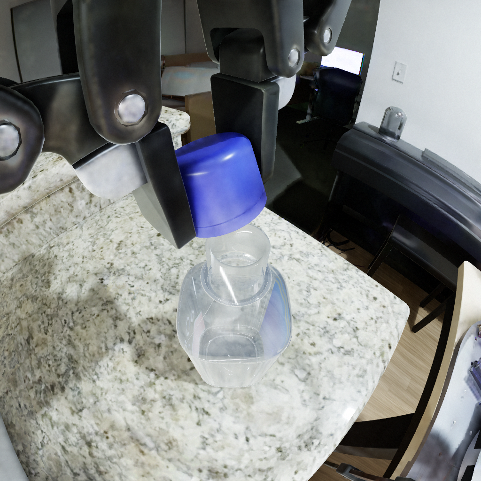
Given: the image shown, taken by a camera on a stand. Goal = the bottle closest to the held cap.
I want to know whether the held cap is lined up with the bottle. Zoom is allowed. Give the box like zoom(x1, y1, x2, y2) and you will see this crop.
zoom(120, 110, 310, 300)
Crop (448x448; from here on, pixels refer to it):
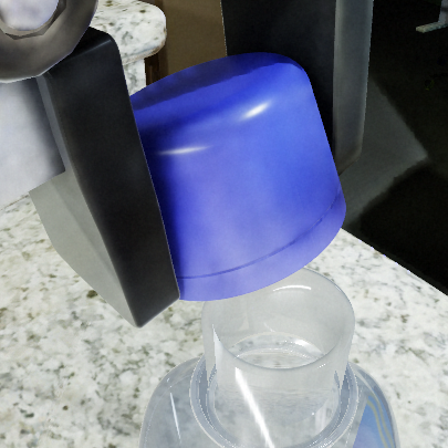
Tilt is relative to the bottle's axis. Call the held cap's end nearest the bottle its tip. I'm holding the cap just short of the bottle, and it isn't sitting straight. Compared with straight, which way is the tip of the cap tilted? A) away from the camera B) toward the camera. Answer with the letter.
B
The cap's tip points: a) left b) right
b
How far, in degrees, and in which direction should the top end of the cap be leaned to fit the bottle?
18.7° to the right
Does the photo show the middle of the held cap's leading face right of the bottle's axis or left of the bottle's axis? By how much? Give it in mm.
left, 5.9 mm
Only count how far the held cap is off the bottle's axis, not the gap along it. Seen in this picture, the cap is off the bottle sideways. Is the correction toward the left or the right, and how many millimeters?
Toward the right, 5.9 mm
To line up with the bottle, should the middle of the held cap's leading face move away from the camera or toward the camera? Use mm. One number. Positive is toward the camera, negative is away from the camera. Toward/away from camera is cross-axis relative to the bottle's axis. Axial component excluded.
1.1
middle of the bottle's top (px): (278,315)
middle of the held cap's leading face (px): (241,230)
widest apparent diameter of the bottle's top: 154 px
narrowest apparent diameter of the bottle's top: 115 px
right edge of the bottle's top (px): (355,316)
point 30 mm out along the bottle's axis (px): (287,156)
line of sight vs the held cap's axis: 60.2°
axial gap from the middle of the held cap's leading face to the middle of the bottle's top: 16.7 mm
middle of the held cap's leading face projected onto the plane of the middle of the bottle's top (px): (242,309)
